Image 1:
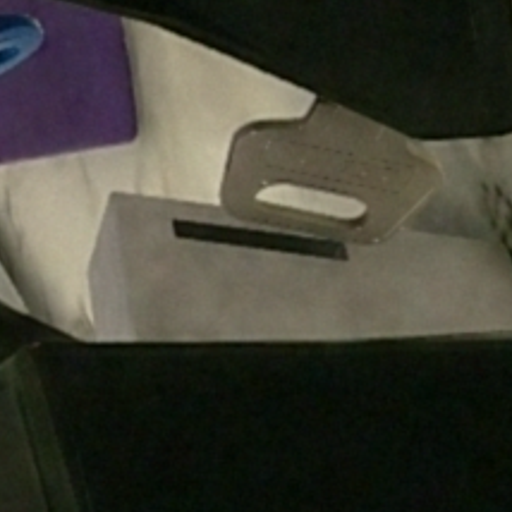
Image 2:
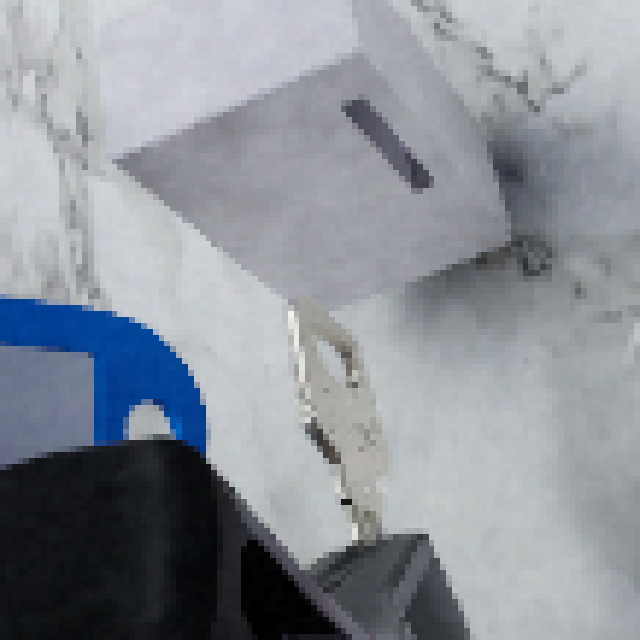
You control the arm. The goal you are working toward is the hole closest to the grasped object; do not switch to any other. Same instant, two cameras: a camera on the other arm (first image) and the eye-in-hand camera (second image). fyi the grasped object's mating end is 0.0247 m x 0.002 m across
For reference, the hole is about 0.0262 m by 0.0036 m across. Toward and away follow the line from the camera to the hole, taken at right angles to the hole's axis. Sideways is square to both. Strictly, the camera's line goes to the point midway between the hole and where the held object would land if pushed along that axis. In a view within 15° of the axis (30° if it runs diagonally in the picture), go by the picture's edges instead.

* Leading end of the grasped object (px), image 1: (296, 227)
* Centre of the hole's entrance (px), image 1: (258, 239)
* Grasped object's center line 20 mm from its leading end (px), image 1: (348, 139)
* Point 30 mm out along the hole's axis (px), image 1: (309, 118)
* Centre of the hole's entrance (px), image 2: (390, 147)
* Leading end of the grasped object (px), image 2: (321, 315)
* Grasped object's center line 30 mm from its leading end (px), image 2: (368, 537)
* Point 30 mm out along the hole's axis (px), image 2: (437, 339)
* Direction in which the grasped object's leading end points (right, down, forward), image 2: [-0.20, -0.82, 0.53]
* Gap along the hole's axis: 22.6 mm
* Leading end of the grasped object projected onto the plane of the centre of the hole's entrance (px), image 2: (294, 172)
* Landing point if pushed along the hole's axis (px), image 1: (256, 316)

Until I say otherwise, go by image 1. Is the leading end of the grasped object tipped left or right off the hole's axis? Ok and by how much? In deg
Left, 4 degrees

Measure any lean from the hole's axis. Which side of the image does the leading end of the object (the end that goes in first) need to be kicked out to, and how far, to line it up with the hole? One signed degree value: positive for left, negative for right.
-4°

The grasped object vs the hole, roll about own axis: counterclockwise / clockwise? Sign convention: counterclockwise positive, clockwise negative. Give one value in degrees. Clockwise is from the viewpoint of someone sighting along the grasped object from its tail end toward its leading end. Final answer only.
-3

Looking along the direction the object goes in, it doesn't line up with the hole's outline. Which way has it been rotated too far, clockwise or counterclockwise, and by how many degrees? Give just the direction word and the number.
clockwise 3

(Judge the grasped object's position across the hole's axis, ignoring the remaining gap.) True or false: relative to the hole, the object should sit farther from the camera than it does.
True

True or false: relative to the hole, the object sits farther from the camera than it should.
False

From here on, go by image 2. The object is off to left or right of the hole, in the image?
Left

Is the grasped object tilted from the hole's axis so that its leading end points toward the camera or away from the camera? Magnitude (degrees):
Toward, 4 degrees

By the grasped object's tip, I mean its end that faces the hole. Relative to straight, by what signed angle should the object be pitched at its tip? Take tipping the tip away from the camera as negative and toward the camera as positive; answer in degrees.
-4°
